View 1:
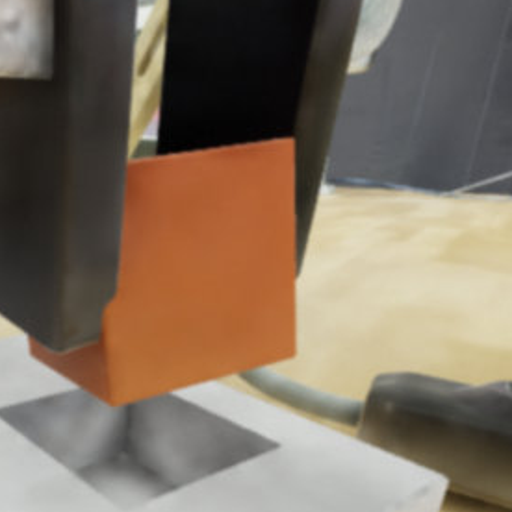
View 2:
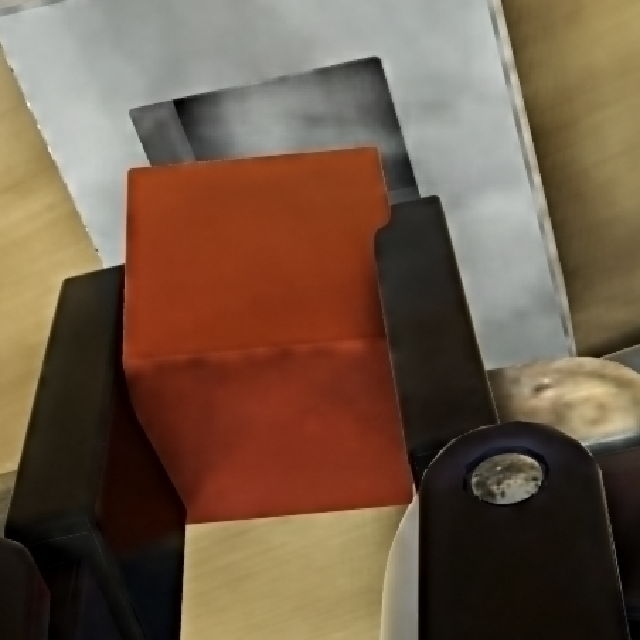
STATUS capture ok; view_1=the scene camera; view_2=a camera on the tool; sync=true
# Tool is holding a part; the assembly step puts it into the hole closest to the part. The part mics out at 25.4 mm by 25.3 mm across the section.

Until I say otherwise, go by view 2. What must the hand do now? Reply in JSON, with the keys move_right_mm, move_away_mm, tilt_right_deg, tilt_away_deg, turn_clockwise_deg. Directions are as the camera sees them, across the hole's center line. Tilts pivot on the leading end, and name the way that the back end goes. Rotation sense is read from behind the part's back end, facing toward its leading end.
{"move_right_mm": 2.1, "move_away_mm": -0.4, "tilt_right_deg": -9, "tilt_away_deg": -6, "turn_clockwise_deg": -13}
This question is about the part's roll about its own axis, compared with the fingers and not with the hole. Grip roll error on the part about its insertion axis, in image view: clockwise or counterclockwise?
clockwise
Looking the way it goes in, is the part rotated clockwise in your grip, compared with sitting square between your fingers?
Yes
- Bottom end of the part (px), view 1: x=149, y=357
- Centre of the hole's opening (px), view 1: x=128, y=427
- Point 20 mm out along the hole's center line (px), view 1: x=142, y=287
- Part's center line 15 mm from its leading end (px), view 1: x=140, y=246
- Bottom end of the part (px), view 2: x=261, y=243
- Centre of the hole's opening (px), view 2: x=287, y=187
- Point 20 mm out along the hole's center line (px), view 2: x=274, y=305
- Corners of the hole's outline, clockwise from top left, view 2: x=126, y=109, x=379, y=54, x=438, y=260, x=207, y=301
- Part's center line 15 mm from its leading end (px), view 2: x=270, y=352
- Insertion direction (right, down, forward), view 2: [0.08, -0.56, 0.82]
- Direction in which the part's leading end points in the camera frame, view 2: [-0.06, -0.65, 0.76]
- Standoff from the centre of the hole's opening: 10 mm
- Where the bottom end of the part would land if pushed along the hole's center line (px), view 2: x=268, y=187
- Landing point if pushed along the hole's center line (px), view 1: x=142, y=424
